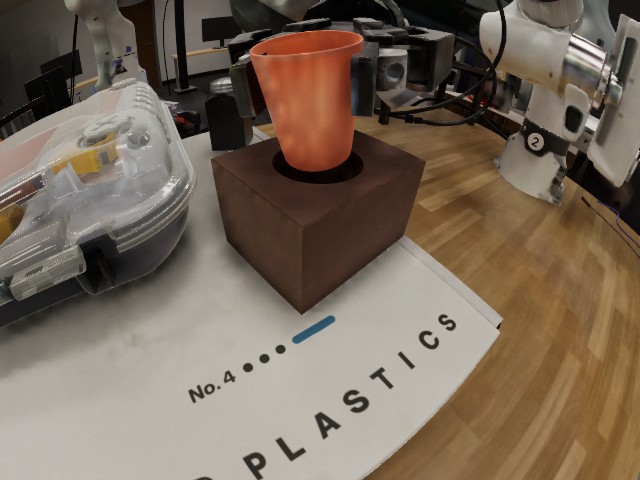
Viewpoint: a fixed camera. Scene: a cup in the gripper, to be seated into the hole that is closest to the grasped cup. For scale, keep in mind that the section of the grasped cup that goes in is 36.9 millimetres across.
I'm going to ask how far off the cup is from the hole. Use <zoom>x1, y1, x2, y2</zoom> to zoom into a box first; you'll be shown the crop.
<zoom>210, 0, 430, 220</zoom>
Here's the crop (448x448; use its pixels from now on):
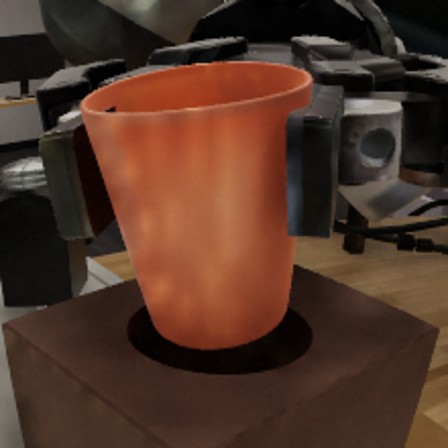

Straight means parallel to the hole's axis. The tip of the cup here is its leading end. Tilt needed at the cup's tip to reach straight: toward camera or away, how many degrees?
Toward, 11°

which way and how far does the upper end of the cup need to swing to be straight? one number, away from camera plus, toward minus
+11°

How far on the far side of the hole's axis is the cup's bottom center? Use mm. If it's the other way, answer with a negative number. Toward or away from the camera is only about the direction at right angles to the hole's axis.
0.9

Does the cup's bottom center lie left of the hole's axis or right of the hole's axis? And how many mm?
left, 0.4 mm

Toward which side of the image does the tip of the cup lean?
Right
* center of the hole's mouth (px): [220, 326]
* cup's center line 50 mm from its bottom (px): [196, 92]
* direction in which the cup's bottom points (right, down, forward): [0.08, 0.59, 0.80]
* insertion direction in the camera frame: [-0.05, 0.73, 0.68]
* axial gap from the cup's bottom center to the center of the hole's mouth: 3.5 mm
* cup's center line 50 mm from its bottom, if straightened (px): [233, 85]
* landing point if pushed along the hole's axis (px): [218, 324]
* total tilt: 13°
